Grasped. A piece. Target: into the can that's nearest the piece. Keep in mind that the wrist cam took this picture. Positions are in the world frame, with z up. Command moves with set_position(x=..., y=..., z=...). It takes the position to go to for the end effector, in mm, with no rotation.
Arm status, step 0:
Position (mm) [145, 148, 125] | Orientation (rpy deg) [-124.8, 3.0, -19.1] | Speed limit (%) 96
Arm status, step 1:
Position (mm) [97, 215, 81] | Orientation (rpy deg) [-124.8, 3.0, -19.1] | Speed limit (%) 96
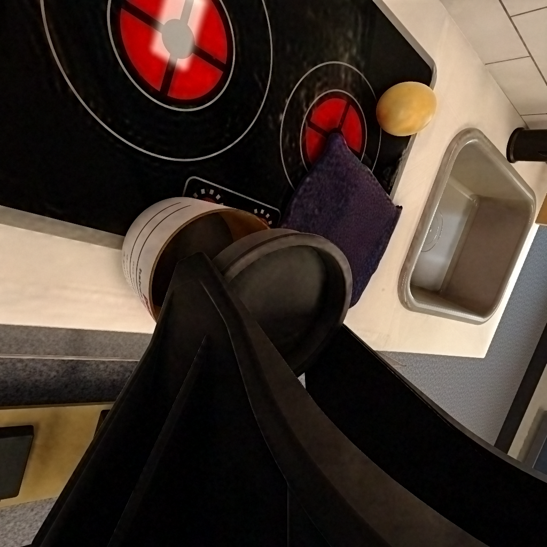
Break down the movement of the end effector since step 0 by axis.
[-48, 67, -44]
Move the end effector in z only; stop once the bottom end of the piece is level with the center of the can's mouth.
set_position(x=97, y=215, z=52)
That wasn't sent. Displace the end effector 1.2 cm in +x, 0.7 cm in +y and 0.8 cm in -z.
set_position(x=109, y=222, z=73)
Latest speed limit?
96%
